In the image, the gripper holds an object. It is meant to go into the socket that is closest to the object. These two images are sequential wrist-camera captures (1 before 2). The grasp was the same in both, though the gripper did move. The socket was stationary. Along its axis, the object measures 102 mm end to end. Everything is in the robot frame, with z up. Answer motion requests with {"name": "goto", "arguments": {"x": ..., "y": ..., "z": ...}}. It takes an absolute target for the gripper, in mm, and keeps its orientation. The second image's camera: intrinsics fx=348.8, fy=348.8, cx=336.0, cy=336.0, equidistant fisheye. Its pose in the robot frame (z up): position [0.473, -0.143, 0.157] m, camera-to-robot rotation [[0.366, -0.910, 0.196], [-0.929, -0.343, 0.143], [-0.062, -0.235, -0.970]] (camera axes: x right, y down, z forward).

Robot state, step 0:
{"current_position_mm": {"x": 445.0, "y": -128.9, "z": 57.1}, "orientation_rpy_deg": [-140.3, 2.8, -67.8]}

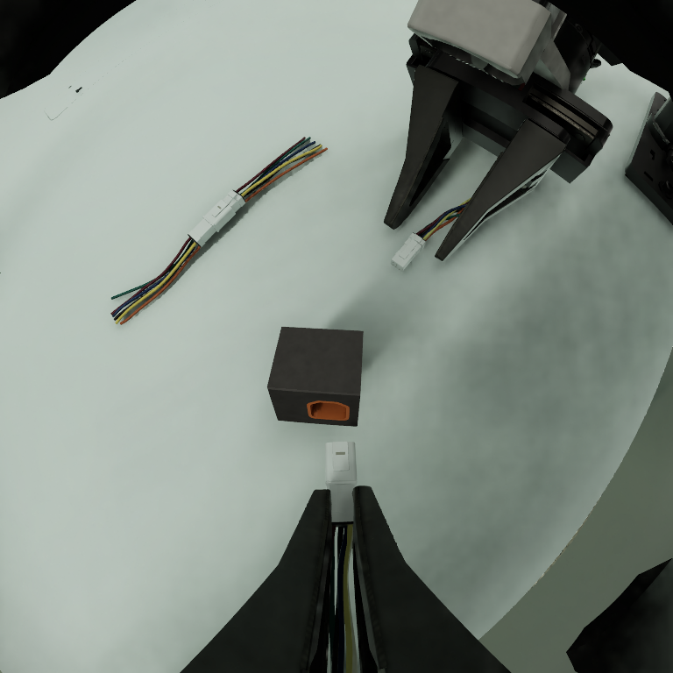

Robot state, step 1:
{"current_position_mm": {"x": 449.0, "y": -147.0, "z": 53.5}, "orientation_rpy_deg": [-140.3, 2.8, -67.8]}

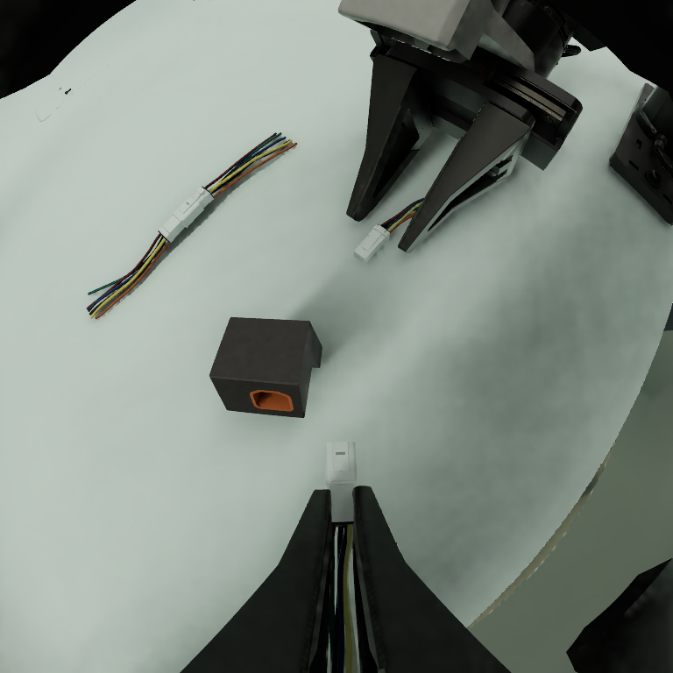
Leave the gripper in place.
{"name": "goto", "arguments": {"x": 449.0, "y": -147.0, "z": 53.5}}

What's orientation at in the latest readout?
[-140.3, 2.8, -67.8]
